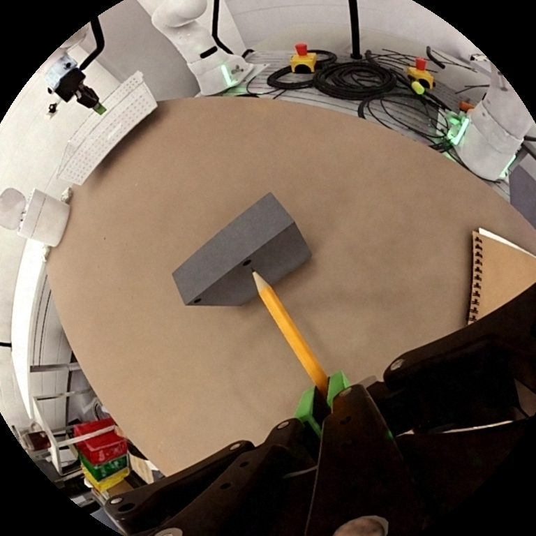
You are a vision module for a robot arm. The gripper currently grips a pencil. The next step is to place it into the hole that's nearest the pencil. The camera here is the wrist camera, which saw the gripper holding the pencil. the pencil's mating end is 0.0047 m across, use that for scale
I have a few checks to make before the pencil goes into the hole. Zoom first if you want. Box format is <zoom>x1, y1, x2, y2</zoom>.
<zoom>220, 220, 320, 320</zoom>
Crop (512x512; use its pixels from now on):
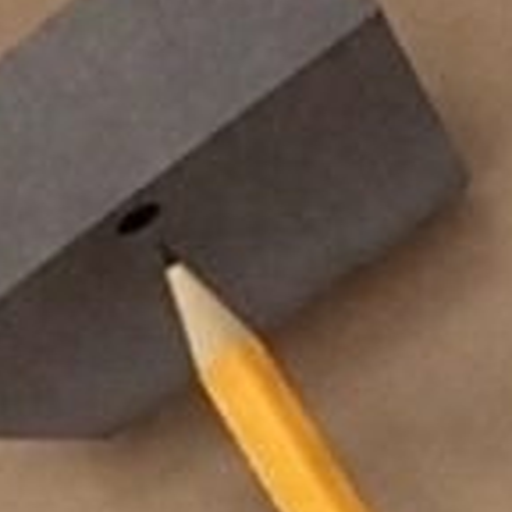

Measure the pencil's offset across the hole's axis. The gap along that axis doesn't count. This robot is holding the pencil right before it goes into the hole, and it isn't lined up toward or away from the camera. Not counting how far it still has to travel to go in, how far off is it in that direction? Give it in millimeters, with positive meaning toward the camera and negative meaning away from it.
+3.4 mm

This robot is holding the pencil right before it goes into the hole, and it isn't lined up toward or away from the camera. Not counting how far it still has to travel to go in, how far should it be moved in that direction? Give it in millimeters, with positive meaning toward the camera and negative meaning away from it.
-3.4 mm
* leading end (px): [157, 239]
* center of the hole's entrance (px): [139, 218]
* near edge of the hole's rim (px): [133, 210]
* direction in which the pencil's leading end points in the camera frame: [-0.51, -0.80, 0.32]
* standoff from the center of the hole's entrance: 4.8 mm
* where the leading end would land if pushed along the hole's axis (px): [137, 206]
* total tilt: 0 degrees
